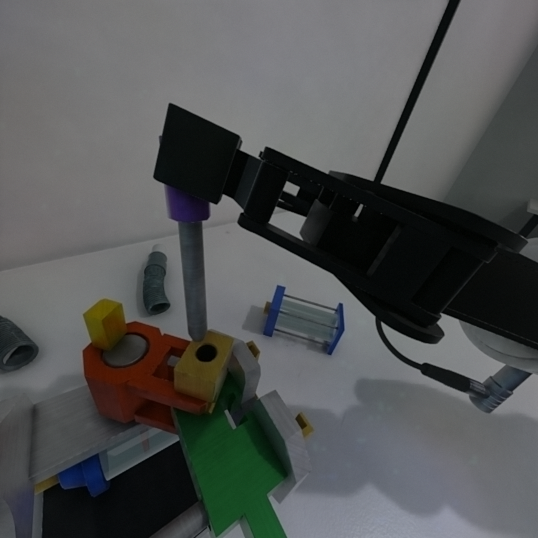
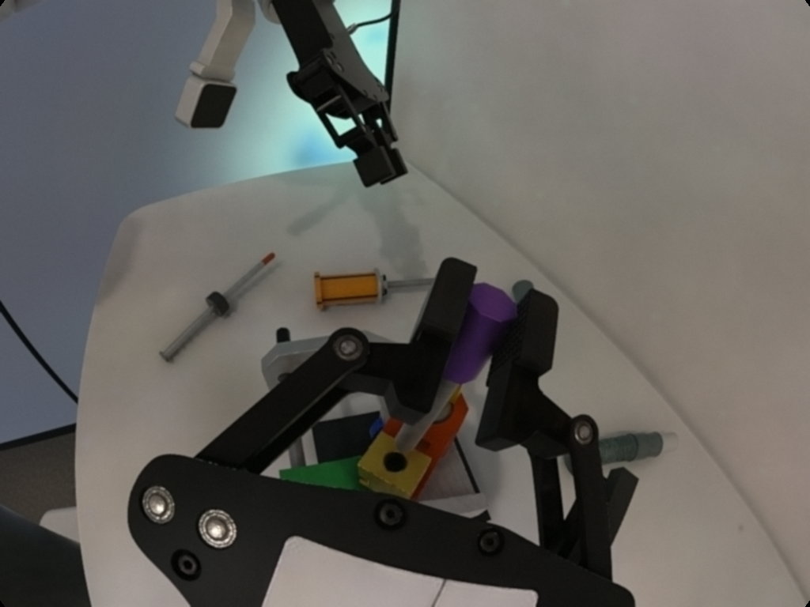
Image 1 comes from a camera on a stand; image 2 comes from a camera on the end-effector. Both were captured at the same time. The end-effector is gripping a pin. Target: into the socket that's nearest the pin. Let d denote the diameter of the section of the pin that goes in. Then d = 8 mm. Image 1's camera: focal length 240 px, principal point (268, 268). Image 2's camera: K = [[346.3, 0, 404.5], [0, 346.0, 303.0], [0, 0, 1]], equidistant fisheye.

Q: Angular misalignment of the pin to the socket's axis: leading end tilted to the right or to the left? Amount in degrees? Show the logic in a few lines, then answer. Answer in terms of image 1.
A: Leading end at (198, 338)
50 mm back along its center line: (190, 223)
If it were straight, that would be at (202, 234)
The difference has a component of 13.5 px to the left
At about 3.19 px/mm, that's 13.5 / 3.19 = 4.2 mm
Its upper end leans asin(4.2 / 50) = 5° that way, so its leading end points to the right
Final answer: 5° right
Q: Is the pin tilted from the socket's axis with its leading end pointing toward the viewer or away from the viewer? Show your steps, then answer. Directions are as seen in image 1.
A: Leading end at (198, 338)
50 mm back along its center line: (190, 223)
If it were straight, that would be at (202, 234)
The difference has a component of 12.5 px away from the viewer
At about 1.38 px/mm, that's 12.5 / 1.38 = 9.1 mm
Its upper end leans asin(9.1 / 50) = 10° that way, so its leading end points toward the viewer
Final answer: Toward
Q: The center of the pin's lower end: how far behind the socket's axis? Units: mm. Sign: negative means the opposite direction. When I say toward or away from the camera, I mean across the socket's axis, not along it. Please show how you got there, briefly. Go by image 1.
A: Image 1: leading end at (198, 338), socket at (206, 352)
Image 2: leading end at (402, 447), socket at (395, 462)
Let g be the gap along the axis, d the offset away from image 1's camera, and s the offset to the right in image 1
s ≈ -3.9 mm
In image 1 it looks 5.7 mm out along the axis: 0.59 g + 0.81 d + 0.02 s = 5.7
In image 2 it looks 1.5 mm across the axis (right is positive): 1.0 d + 0.05 s = 1.5
Solving: g = 7.5 mm, d = 1.7 mm
Final answer: 1.7
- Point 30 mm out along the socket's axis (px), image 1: (210, 302)
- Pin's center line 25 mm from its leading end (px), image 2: (422, 415)
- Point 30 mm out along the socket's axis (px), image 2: (401, 431)
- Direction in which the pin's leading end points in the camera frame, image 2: [-0.28, 0.73, 0.62]
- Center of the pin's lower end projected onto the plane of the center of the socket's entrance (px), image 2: (400, 453)
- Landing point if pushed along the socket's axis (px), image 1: (198, 349)
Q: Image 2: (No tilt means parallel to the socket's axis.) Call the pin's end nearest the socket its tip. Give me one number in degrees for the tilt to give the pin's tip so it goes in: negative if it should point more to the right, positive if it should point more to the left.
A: -10°
